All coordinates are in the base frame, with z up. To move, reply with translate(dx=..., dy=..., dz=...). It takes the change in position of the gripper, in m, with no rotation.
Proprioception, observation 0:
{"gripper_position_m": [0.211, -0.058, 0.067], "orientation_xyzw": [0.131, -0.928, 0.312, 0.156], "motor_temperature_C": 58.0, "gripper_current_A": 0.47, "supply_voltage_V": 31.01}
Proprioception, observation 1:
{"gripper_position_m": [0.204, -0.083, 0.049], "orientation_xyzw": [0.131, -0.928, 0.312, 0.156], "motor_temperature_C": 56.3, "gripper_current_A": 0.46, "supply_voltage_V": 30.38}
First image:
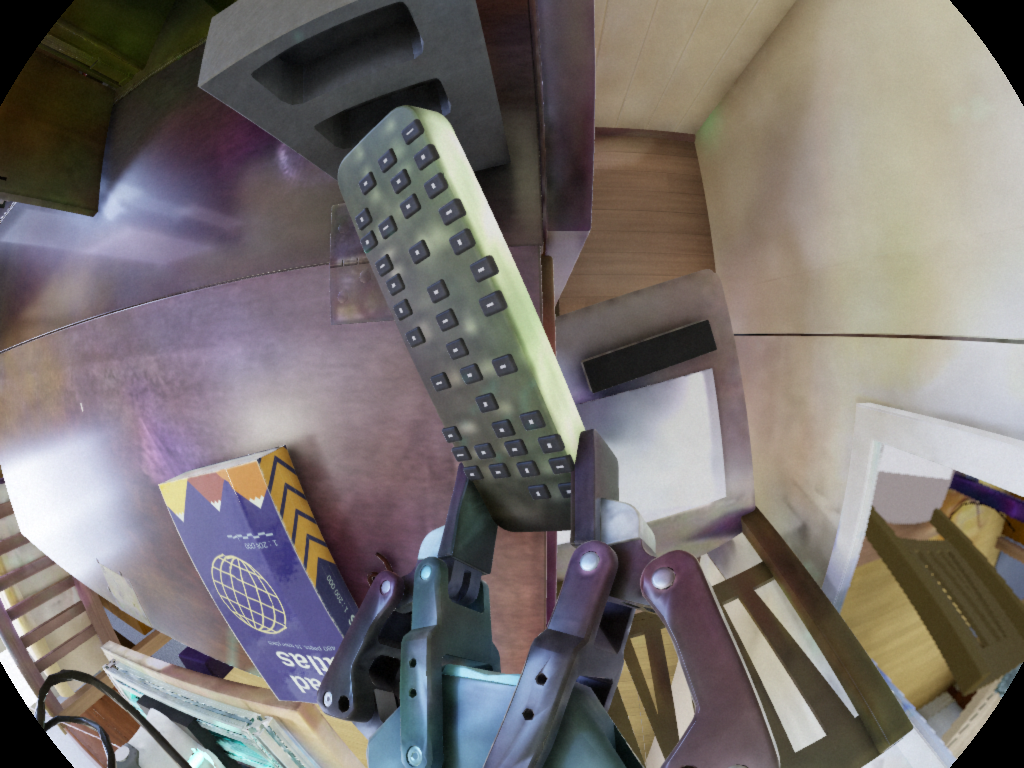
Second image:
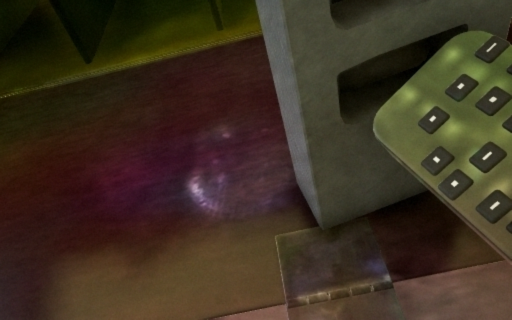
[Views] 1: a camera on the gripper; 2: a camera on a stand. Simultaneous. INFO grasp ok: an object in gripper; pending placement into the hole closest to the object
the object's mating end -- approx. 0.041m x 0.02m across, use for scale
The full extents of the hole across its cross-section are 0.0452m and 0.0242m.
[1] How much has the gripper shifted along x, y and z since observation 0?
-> [-0.007, -0.025, -0.018]
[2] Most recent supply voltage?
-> 30.38 V
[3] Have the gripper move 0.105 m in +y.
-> translate(dx=0.000, dy=0.105, dz=0.000)
